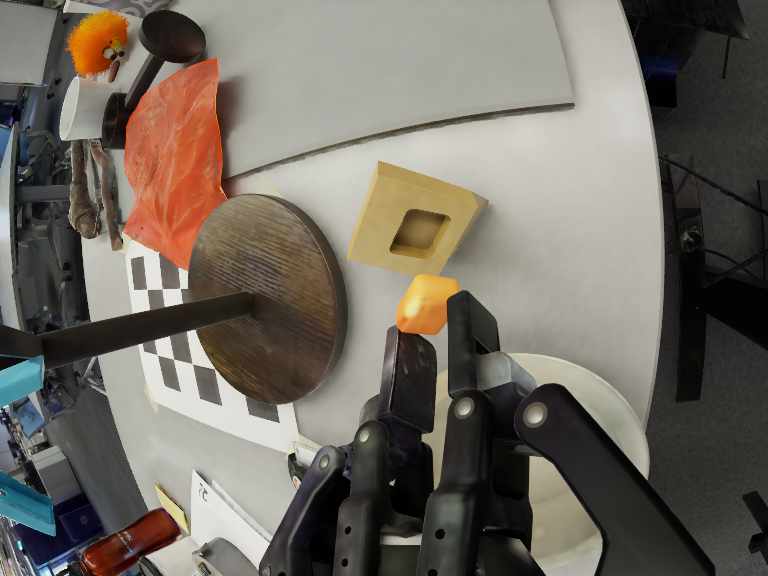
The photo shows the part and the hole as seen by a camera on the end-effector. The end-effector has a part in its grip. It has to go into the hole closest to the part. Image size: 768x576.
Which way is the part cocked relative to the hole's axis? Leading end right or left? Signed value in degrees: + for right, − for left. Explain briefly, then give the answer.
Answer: Leading end at [425, 292]
10 mm back along its center line: [428, 314]
If it were straight, that would be at [428, 312]
The difference has a component of 0.3 px left
At about 2.9 px/mm, that's 0.3 / 2.9 = 0.1 mm
Its back end leans asin(0.1 / 10) = 1° that way, so its leading end points right
Answer: 1
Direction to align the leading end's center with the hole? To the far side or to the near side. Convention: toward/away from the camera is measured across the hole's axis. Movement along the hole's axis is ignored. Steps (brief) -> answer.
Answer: Leading end at [425, 292], hole at [419, 235]
Gap along the axis ≈ 32.6 mm
Pushed straight in, it lands at [418, 239]
Its miss has a component of 4.3 px to the far side
Scale that way ≈ 1.89 px/mm
Offset = 4.3 / 1.89 = 2.3 mm
Answer: near side
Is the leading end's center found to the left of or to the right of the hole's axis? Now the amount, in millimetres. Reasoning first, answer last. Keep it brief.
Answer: Leading end at [425, 292], hole at [419, 235]
Gap along the axis ≈ 32.6 mm
Pushed straight in, it lands at [418, 239]
Its miss has a component of 1.4 px left
Scale that way ≈ 2.33 px/mm
Offset = 1.4 / 2.33 = 0.6 mm
Answer: 0.6 mm left
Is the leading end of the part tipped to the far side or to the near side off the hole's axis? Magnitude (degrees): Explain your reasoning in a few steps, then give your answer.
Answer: Leading end at [425, 292]
10 mm back along its center line: [428, 314]
If it were straight, that would be at [428, 312]
The difference has a component of 1.6 px to the far side
At about 1.94 px/mm, that's 1.6 / 1.94 = 0.8 mm
Its back end leans asin(0.8 / 10) = 5° that way, so its leading end points to the near side
Answer: 5 degrees to the near side
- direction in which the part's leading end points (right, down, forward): [-0.01, -0.75, 0.67]
